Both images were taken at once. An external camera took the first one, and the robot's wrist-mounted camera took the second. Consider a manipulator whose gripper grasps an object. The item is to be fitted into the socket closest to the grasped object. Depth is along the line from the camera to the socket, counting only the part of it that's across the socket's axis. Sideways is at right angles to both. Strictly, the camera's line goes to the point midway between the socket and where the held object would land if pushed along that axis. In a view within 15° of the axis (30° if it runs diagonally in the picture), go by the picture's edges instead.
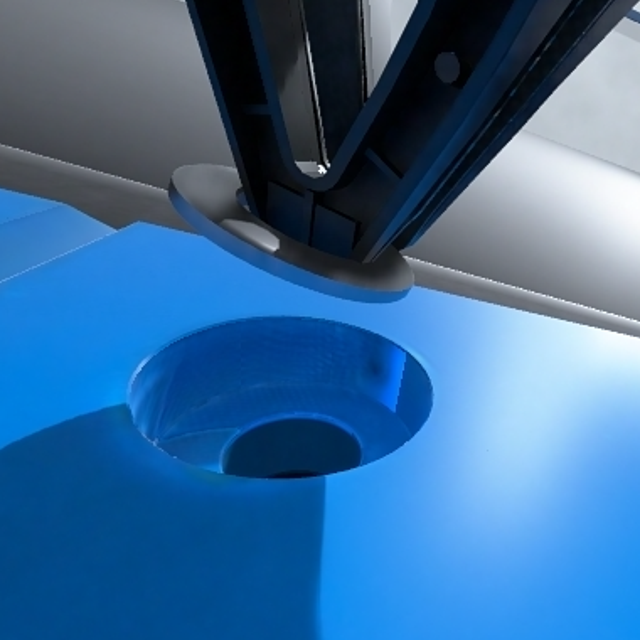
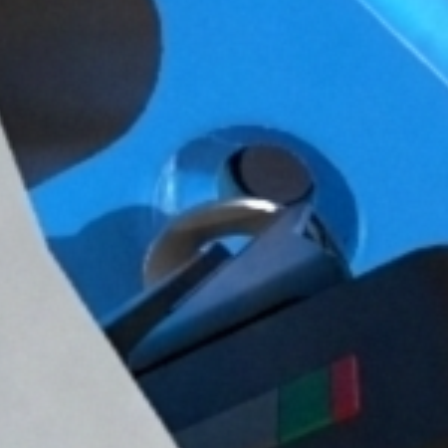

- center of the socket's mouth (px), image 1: [301, 380]
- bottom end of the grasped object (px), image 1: [304, 242]
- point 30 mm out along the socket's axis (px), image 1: [315, 187]
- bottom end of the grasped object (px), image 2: [233, 271]
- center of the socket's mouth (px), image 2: [253, 224]
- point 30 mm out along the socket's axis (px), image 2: [224, 306]
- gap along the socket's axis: 21.8 mm
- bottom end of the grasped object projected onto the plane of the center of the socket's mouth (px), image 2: [253, 214]
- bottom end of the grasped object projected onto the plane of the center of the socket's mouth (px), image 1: [295, 373]
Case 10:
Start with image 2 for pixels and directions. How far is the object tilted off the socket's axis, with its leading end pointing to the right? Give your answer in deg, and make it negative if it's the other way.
-17
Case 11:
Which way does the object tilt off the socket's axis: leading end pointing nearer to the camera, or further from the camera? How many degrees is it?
0°
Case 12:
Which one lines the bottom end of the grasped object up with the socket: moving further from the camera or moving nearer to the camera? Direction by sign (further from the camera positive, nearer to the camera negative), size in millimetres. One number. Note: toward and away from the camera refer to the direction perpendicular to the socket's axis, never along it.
2.0
